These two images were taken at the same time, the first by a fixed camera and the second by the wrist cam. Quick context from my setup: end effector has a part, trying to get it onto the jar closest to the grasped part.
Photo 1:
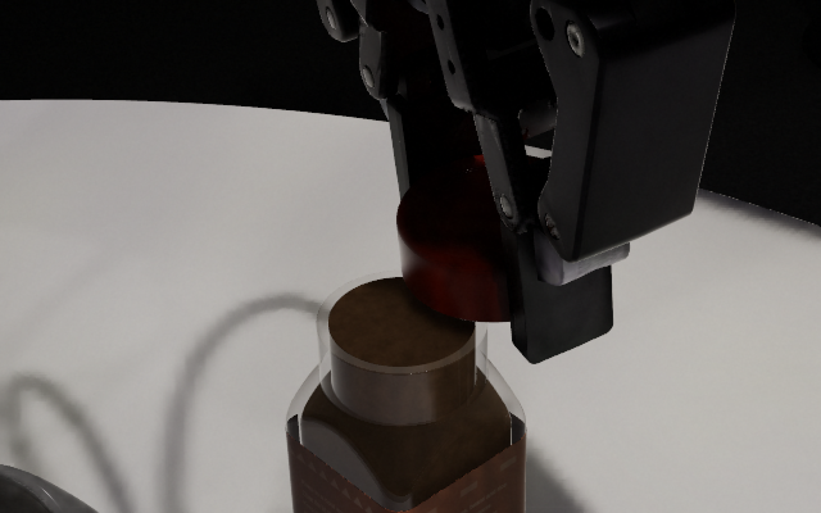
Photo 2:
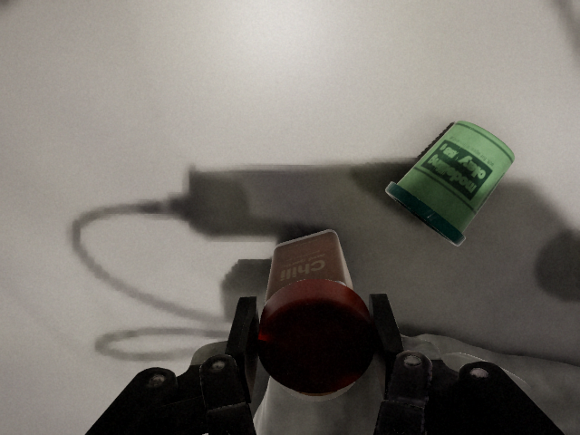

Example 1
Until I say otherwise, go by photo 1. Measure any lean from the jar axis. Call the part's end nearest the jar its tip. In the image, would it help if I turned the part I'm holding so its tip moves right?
No
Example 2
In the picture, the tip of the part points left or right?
right
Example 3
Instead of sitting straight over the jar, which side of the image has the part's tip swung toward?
Right
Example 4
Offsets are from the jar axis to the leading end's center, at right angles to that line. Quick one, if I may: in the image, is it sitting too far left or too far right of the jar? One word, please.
right
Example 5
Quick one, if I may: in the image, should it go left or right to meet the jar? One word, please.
left
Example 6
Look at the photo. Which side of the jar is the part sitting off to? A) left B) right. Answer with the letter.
B
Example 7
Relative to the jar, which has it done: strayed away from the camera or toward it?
away
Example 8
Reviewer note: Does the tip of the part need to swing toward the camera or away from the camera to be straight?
The tip needs to swing 2° toward the camera.
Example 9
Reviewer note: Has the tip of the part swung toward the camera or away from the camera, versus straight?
The tip has swung 2° away from the camera.
